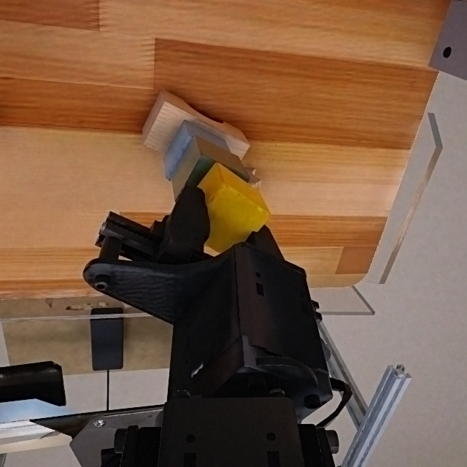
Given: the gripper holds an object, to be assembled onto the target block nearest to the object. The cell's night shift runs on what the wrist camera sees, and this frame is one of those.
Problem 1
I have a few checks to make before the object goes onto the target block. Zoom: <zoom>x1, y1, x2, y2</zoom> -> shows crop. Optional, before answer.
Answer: <zoom>150, 110, 320, 280</zoom>
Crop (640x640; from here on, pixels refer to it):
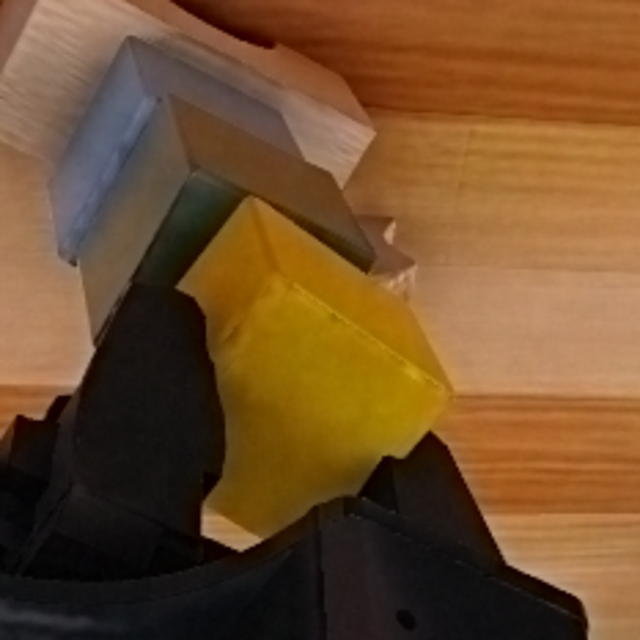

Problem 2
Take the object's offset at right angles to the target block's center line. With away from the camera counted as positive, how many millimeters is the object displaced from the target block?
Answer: 3 mm

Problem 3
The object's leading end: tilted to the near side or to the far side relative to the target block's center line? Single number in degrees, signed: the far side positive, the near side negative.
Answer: +5

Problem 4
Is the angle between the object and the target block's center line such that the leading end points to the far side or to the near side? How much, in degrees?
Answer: Far side, 5°

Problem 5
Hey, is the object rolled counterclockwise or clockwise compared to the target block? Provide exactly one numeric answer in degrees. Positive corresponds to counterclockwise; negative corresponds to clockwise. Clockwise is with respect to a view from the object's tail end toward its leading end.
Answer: -8

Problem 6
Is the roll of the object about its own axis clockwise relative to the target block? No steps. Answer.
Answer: Yes

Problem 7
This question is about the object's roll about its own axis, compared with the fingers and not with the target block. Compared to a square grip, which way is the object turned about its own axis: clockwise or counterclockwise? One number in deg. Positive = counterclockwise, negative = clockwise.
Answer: -7

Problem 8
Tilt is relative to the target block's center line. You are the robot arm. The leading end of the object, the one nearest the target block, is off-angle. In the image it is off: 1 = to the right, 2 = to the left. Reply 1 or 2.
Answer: 1

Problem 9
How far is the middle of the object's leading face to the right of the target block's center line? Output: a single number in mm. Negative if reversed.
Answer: +2

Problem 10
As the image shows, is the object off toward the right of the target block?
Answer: Yes
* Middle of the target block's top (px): (236, 302)
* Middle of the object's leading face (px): (264, 331)
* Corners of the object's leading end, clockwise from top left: (247, 188), (411, 304), (279, 461), (115, 358)
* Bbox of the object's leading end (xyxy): [115, 188, 411, 461]
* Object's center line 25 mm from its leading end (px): (290, 415)
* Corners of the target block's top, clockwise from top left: (193, 164), (383, 256), (275, 426), (88, 348)
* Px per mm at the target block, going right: 7.3
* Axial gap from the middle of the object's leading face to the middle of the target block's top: 5 mm
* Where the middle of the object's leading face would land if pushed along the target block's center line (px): (258, 315)
